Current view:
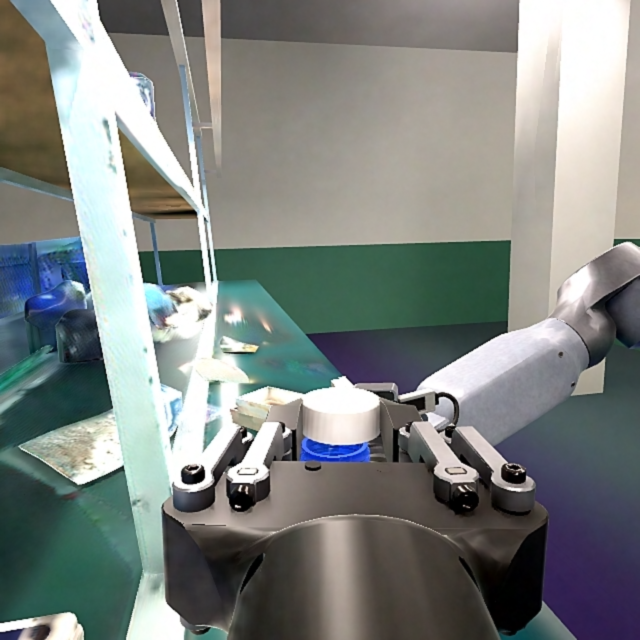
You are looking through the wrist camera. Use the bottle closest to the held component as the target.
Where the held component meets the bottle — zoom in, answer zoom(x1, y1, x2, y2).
zoom(270, 360, 400, 490)
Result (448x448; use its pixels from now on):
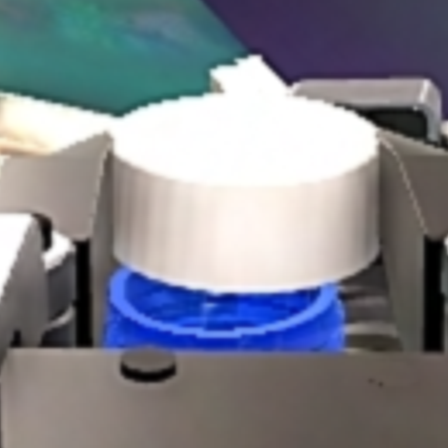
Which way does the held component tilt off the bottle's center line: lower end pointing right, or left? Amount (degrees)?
Left, 1 deg
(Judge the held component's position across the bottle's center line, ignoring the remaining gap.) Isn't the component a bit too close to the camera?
No
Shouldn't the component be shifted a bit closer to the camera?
Yes
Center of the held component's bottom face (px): [243, 239]
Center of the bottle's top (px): [221, 286]
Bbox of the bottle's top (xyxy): [107, 241, 337, 336]
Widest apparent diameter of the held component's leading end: 274 px
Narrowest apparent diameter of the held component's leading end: 102 px
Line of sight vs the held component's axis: 69 deg
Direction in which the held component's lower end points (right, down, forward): [0.00, 0.99, 0.15]
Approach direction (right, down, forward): [0.03, 0.99, 0.16]
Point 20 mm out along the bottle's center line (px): [218, 139]
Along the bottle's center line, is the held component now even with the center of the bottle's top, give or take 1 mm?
No
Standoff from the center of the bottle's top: 4 mm
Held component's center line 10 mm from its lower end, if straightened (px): [242, 168]
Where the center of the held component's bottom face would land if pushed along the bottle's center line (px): [244, 265]
